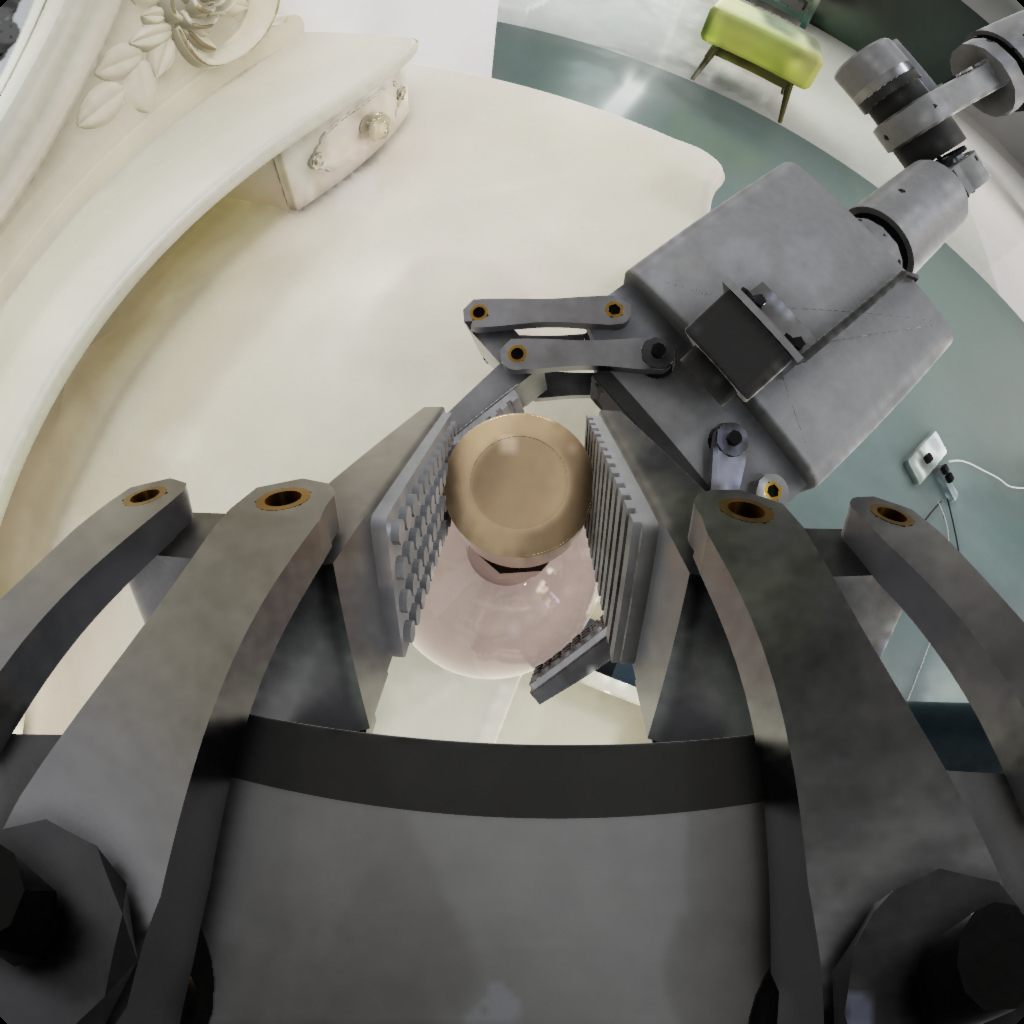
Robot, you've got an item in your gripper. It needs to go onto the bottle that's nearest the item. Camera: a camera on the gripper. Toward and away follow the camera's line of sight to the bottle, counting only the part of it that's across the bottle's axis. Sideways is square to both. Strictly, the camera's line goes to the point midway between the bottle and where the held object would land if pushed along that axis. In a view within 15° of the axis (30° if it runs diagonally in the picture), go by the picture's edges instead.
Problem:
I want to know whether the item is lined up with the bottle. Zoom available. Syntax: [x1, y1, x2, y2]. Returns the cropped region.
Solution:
[410, 400, 620, 610]
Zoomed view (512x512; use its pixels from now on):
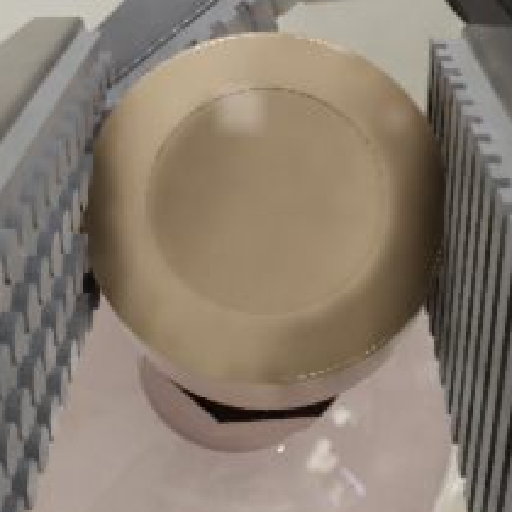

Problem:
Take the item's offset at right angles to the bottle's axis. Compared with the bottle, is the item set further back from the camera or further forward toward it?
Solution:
Further back

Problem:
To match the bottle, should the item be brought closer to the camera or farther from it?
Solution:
Closer

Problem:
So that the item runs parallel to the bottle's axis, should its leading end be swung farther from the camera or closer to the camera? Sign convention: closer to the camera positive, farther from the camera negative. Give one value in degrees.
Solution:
+4

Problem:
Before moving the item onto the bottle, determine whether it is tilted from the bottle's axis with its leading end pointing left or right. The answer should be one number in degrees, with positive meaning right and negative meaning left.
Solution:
+6

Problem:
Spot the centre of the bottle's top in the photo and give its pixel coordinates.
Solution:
[261, 299]

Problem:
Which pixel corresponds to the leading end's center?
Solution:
[268, 247]

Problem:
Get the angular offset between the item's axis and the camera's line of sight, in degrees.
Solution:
15°

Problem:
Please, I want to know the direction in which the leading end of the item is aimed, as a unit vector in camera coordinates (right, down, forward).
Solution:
[0.03, 0.24, 0.97]

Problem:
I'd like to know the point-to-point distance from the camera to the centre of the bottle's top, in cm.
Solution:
11.1 cm

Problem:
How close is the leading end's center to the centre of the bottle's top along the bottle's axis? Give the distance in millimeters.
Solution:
Unclear from nearly end-on: roughly 1 to 13 mm. A look from the side would settle it.

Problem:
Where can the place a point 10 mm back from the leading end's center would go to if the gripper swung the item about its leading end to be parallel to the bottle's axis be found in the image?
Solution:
[282, 213]

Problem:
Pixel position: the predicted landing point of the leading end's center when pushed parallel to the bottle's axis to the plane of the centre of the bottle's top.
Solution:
[261, 262]
